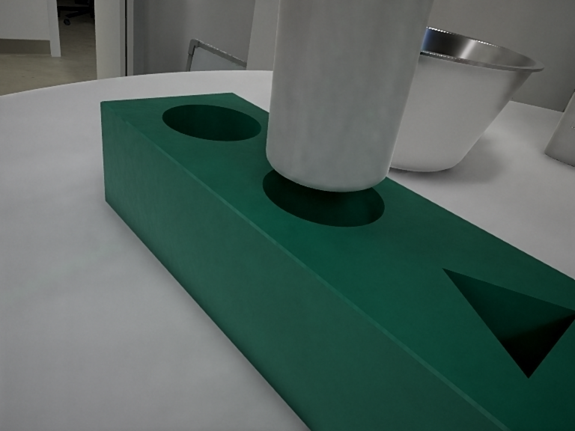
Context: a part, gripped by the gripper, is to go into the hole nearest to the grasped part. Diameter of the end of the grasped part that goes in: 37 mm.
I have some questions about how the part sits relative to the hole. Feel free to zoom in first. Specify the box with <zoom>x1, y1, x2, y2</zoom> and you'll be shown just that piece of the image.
<zoom>170, 0, 520, 350</zoom>
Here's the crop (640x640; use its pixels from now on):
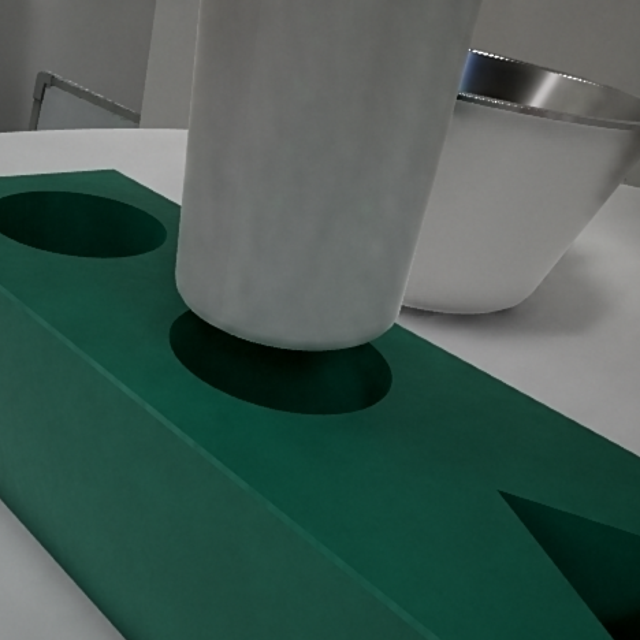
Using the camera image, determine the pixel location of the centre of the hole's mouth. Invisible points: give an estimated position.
(280, 351)
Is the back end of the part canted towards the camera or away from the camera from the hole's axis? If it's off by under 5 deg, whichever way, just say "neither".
neither
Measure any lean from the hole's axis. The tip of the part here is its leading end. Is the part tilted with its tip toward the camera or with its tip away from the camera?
It's tilted 2.5° with its tip away from the camera.
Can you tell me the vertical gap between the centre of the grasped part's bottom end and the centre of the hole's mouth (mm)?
9.8
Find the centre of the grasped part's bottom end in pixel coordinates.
(285, 300)
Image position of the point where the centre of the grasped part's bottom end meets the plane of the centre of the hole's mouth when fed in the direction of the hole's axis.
(272, 351)
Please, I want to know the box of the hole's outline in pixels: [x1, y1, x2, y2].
[168, 300, 392, 414]
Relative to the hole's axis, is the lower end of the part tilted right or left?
Right
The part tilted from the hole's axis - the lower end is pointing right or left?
Right
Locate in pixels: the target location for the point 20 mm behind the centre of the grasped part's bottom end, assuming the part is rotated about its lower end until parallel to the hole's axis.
(313, 182)
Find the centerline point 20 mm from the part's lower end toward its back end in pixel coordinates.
(306, 182)
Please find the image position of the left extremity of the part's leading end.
(179, 281)
